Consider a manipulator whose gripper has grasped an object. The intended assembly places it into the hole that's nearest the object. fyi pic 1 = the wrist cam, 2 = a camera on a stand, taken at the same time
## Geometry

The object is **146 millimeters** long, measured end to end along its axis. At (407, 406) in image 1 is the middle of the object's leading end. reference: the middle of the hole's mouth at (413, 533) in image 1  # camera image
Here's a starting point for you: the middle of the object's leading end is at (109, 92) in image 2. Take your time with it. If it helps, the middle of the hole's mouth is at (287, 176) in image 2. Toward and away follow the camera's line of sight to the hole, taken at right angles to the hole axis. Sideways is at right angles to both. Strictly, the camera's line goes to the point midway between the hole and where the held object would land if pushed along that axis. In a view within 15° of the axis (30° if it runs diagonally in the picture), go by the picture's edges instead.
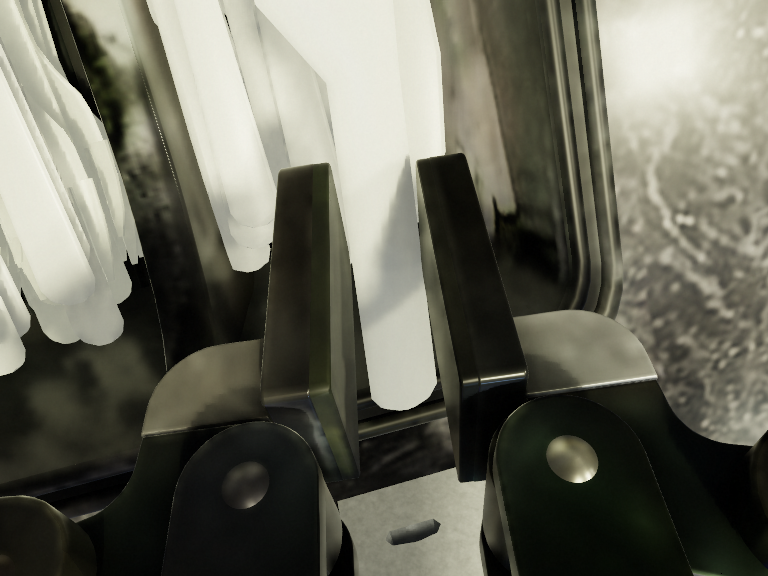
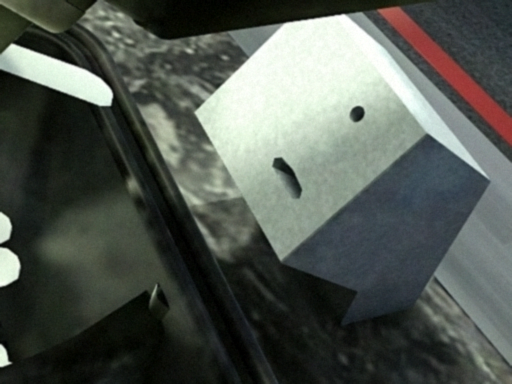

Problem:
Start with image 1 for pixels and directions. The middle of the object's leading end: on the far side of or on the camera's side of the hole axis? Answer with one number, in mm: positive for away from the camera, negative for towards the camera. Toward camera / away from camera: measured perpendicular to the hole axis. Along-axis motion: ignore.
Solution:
4

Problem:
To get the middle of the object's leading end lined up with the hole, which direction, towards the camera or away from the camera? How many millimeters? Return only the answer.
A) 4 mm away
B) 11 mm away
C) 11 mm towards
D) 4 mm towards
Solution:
D

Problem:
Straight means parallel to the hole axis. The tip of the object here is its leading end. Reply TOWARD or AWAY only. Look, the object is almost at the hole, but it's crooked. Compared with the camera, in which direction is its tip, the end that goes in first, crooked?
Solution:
TOWARD

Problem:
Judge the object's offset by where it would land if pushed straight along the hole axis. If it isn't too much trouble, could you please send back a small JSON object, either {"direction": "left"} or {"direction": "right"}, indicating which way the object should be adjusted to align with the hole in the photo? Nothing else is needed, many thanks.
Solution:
{"direction": "left"}

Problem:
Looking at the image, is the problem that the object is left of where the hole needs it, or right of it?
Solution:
It's right of it.

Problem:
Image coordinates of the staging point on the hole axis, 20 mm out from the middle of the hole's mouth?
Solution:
(407, 510)

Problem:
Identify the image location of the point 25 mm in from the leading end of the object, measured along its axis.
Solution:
(393, 321)

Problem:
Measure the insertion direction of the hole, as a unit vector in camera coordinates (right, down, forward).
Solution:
[0.12, 0.62, 0.78]

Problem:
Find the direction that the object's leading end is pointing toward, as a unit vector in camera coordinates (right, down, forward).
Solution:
[0.13, 0.72, 0.68]

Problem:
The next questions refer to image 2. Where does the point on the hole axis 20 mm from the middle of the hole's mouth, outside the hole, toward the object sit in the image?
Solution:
(247, 156)

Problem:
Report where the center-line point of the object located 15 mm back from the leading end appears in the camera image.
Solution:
(55, 73)

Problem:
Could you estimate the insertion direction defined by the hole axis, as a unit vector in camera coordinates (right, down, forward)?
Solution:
[0.57, 0.27, 0.78]

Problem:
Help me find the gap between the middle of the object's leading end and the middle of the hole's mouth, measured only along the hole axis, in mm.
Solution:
66

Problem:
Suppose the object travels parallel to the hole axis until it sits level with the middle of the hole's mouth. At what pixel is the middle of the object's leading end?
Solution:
(269, 173)

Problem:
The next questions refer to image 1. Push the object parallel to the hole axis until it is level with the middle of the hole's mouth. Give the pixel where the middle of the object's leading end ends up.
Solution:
(427, 513)

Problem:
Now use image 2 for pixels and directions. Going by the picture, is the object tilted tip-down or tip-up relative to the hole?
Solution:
tip-up

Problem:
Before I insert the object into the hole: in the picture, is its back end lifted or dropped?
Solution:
Dropped

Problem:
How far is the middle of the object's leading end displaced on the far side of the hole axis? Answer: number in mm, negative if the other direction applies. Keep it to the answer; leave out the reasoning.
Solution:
7

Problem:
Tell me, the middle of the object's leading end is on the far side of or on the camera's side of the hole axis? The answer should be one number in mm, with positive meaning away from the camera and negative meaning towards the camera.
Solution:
7
